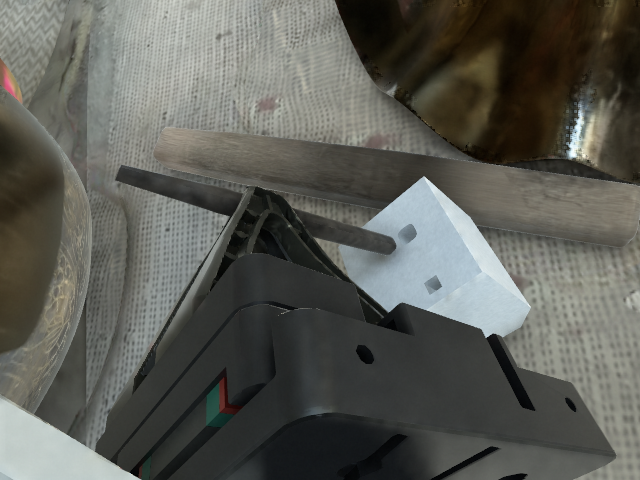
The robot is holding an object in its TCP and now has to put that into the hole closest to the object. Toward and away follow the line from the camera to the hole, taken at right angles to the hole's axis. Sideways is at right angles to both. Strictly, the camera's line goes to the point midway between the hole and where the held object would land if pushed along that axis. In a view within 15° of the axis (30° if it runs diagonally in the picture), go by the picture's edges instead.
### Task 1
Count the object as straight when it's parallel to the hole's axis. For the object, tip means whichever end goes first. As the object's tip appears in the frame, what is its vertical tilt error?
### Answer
Tip tilted up

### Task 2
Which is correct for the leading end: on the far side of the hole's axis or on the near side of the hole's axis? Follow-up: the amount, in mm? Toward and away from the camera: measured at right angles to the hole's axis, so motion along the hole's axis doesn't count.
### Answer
0.7 mm to the far side

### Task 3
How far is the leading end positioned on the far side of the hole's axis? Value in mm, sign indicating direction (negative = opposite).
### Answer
0.7

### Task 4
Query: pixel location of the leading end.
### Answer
[390, 246]

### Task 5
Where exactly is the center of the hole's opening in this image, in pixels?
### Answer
[407, 234]

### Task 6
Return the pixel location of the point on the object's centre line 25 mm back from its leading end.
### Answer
[348, 235]

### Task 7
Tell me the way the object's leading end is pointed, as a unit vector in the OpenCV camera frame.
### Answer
[0.76, 0.19, 0.62]

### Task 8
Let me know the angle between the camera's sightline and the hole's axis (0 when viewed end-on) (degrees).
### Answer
42.4

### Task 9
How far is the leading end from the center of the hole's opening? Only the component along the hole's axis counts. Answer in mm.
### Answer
3.3 mm

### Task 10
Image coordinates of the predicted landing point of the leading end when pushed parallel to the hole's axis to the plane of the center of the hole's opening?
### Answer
[395, 249]

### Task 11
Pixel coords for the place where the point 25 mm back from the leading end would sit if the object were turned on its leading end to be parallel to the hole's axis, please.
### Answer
[353, 222]
